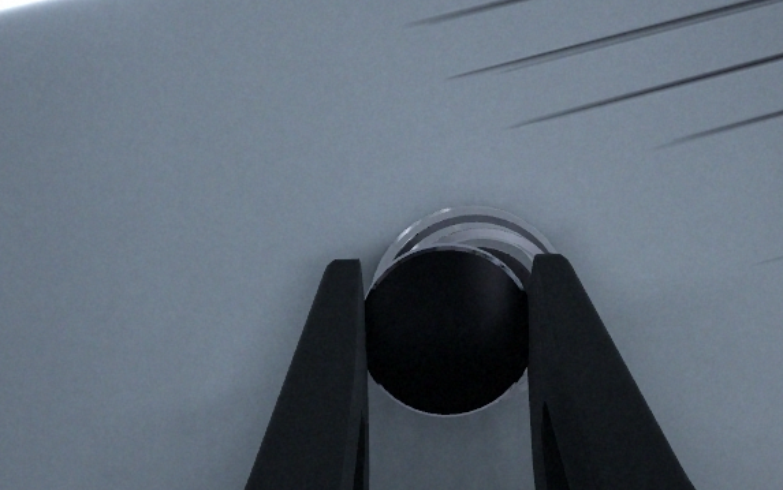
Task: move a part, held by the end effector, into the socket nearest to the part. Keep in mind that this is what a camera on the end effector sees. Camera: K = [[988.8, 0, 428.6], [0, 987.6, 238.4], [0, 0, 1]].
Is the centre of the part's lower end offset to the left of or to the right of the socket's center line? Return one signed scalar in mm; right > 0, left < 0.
-8.1

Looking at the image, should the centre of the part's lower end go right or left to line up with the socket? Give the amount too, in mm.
right, 8.1 mm

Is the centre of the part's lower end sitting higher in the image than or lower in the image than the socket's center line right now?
higher

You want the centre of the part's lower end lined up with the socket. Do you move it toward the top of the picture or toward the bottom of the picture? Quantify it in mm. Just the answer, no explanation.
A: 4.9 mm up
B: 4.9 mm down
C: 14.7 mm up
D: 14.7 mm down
B

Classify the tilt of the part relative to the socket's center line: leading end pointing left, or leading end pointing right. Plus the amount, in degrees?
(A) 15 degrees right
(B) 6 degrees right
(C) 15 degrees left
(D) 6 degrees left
B

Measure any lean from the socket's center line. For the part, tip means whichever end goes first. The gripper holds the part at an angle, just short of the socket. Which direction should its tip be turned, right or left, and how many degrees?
Left, 6 degrees

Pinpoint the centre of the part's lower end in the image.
[446, 326]

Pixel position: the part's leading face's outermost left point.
[359, 326]

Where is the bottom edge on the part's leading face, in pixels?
[445, 408]

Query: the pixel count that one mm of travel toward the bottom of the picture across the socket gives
7.0

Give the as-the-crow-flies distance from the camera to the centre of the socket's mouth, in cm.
13.8 cm

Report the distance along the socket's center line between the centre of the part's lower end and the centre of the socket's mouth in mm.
22.1 mm
